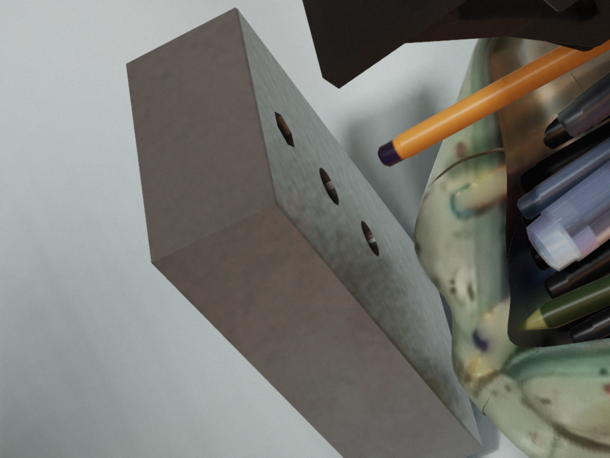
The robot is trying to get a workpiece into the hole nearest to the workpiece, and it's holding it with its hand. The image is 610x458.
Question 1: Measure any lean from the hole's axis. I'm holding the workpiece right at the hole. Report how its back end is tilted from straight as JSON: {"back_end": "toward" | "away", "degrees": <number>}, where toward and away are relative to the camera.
{"back_end": "toward", "degrees": 5.0}
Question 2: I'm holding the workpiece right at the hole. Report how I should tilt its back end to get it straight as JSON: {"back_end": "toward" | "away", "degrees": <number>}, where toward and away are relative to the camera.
{"back_end": "away", "degrees": 5.0}
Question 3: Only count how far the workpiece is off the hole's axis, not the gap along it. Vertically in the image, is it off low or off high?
High
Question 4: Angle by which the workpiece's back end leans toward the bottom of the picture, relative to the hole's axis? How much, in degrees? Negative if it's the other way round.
-3.0
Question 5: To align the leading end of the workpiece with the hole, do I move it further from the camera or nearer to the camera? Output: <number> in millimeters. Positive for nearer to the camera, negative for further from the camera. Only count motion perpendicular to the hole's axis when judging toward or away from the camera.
-0.4
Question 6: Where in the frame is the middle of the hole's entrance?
[329, 186]
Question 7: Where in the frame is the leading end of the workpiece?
[381, 158]
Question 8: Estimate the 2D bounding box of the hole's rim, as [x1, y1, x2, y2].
[319, 167, 338, 205]
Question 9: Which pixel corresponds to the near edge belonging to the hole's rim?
[325, 188]
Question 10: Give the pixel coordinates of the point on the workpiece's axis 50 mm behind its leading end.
[534, 75]
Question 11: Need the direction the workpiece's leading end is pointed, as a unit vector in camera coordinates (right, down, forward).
[-0.83, 0.45, 0.33]
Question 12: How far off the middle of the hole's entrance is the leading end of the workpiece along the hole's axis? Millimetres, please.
17.6 mm
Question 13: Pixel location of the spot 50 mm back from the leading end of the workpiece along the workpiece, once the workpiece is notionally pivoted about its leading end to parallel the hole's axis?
[540, 82]
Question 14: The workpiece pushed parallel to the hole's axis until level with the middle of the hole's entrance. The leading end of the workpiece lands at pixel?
[327, 184]
